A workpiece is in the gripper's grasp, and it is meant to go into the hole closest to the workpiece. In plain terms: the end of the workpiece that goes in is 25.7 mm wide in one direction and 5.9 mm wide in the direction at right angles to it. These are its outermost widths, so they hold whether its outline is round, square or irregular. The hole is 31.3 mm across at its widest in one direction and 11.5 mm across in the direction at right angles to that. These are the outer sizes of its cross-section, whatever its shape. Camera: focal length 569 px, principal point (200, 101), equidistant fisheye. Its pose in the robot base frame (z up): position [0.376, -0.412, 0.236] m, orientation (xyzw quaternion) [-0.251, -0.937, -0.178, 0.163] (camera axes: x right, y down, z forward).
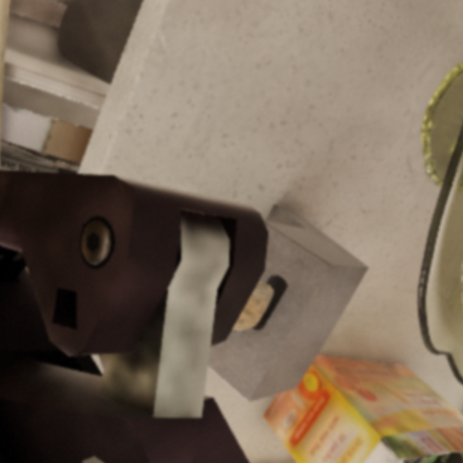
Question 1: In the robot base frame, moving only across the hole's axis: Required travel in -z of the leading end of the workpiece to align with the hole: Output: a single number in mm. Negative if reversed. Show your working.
Move down in the image ≈ -2.2 mm, along [0.57, 0.62, 0.55]
Move away from the camera ≈ 7.5 mm, along [0.65, 0.08, -0.76]
z: -2.2 × 0.55 + 7.5 × -0.76 = -6.9 mm
Final answer: 6.9

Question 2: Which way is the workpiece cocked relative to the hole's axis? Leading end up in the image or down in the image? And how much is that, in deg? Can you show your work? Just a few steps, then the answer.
Leading end at (264, 307)
10 mm back along its center line: (251, 306)
If it were straight, that would be at (253, 307)
The difference has a component of 1.5 px up in the image
At about 2.15 px/mm, that's 1.5 / 2.15 = 0.7 mm
Its back end leans asin(0.7 / 10) = 4° that way, so its leading end points down in the image
Final answer: down, 4°

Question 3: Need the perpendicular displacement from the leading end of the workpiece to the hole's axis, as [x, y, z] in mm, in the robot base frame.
[3.6, -0.8, -6.9]

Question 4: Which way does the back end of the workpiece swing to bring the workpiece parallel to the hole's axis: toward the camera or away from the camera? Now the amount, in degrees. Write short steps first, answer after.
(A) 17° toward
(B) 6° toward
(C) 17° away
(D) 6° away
If it were straight, the workpiece would be seen about 31° from end-on
It's seen about 37° from end-on
Its back end leans 37 - 31 = 6° away from the camera, so its leading end points toward the camera
Final answer: B

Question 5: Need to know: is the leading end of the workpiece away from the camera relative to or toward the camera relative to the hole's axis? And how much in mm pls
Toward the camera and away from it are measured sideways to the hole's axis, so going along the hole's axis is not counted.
toward, 7.5 mm

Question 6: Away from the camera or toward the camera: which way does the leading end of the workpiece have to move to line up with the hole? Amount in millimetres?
away, 7.5 mm

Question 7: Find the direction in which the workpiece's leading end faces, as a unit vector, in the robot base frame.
[-0.54, 0.81, -0.23]

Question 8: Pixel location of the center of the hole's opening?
(266, 303)

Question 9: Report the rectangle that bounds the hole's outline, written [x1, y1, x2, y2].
[247, 274, 286, 330]

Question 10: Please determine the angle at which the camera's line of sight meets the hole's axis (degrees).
30°

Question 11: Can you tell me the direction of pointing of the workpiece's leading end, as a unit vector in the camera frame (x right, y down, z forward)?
[0.68, 0.32, 0.66]

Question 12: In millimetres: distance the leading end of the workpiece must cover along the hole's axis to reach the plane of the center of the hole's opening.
14.7 mm

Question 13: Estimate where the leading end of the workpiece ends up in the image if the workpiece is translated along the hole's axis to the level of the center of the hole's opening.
(279, 306)
